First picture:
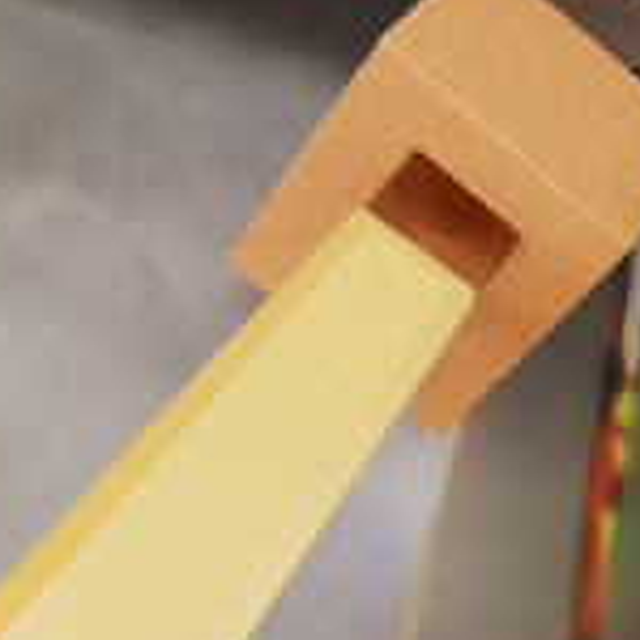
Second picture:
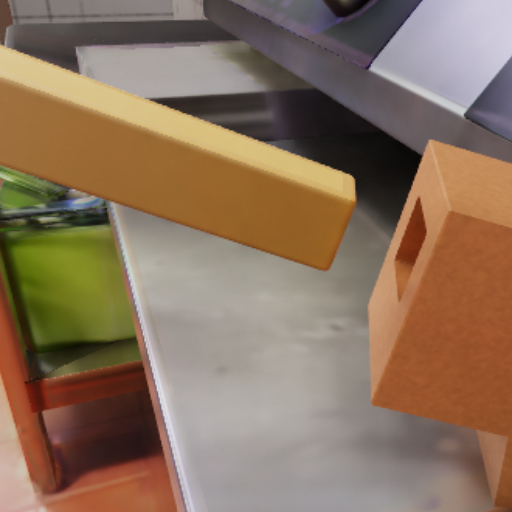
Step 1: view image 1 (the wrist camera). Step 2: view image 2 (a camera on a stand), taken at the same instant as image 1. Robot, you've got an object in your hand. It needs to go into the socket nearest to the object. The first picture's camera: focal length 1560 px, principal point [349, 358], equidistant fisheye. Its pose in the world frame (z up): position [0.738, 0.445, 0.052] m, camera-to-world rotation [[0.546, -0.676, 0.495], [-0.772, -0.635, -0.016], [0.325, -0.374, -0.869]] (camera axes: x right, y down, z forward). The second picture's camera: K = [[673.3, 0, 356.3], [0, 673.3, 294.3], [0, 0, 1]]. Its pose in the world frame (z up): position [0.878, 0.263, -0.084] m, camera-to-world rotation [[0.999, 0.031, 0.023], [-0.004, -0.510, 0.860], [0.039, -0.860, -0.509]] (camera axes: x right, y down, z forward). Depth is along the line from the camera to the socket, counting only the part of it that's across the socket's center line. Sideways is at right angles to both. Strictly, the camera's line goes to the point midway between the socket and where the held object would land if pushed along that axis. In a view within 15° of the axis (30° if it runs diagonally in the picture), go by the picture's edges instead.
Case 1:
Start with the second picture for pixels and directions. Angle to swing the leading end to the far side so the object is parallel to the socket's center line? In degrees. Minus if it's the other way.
-2
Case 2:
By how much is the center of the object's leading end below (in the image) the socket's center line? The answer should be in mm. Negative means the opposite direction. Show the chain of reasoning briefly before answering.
Leading end at [343, 223], socket at [409, 247]
Gap along the axis ≈ 20.8 mm
Pushed straight in, it lands at [410, 242]
Its miss has a component of 5.8 px toward the top of the picture
Scale that way ≈ 3.38 px/mm
Offset = 5.8 / 3.38 = 1.7 mm
Final answer: -1.7
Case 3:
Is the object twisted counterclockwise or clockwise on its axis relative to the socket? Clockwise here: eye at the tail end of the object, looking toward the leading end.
counterclockwise
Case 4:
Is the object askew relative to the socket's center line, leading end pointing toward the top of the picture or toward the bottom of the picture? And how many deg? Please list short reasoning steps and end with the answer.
Leading end at [343, 223]
50 mm back along its center line: [175, 164]
If it were straight, that would be at [173, 177]
The difference has a component of 12.3 px toward the top of the picture
At about 3.6 px/mm, that's 12.3 / 3.6 = 3.4 mm
Its tail end leans asin(3.4 / 50) = 4° that way, so its leading end points toward the bottom of the picture
Final answer: 4° down
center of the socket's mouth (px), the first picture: [438, 235]
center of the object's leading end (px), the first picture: [389, 289]
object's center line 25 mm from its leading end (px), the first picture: [327, 368]
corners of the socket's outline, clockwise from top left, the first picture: [412, 143], [533, 245], [462, 321], [348, 225]
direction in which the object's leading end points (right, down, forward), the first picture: [0.40, -0.52, 0.75]
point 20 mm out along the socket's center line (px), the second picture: [344, 230]
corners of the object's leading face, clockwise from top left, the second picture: [356, 176], [359, 202], [330, 274], [330, 242]
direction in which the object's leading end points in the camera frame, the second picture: [0.93, 0.31, 0.19]
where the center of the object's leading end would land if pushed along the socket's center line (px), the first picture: [440, 227]
